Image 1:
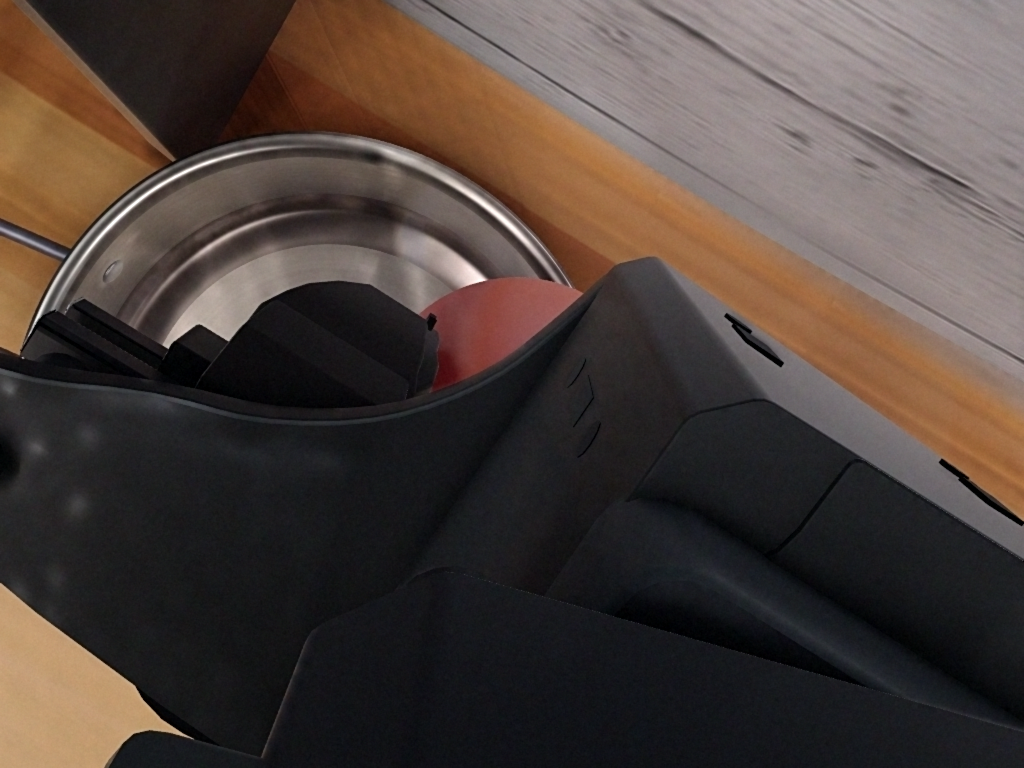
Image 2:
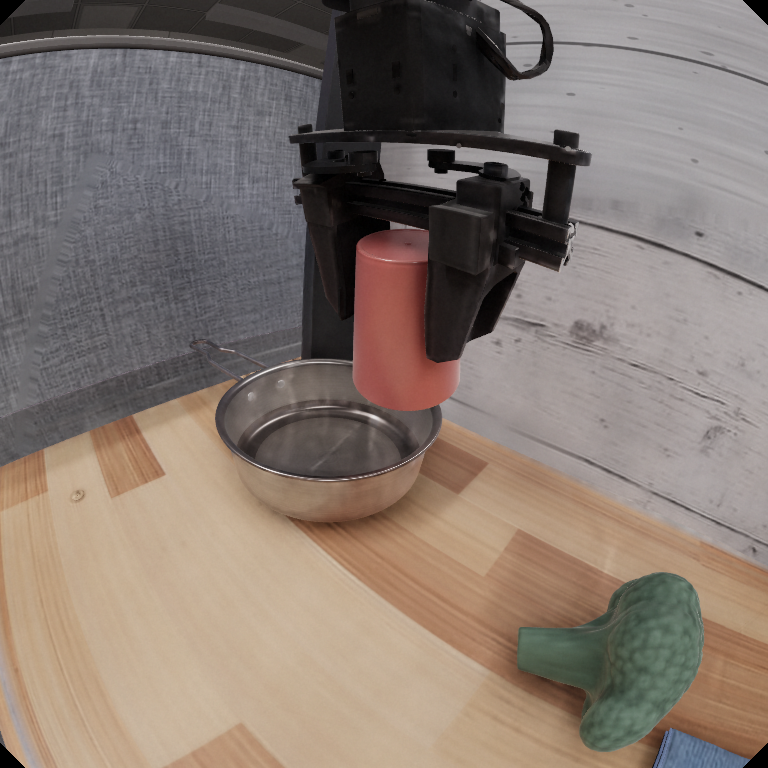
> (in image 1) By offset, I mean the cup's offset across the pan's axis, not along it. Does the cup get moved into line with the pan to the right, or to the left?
left

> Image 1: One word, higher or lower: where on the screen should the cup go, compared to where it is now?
lower

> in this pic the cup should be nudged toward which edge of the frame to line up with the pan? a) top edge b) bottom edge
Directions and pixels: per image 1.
b

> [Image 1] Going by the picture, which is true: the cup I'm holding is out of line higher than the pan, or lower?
higher

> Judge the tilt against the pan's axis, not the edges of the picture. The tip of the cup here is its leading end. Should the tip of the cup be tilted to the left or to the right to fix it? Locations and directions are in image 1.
The tip should be tilted to the left.

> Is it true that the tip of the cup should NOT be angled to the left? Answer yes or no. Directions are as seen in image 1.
no

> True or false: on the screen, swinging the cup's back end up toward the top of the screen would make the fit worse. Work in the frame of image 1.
False

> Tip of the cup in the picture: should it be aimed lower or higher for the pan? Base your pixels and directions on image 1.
lower
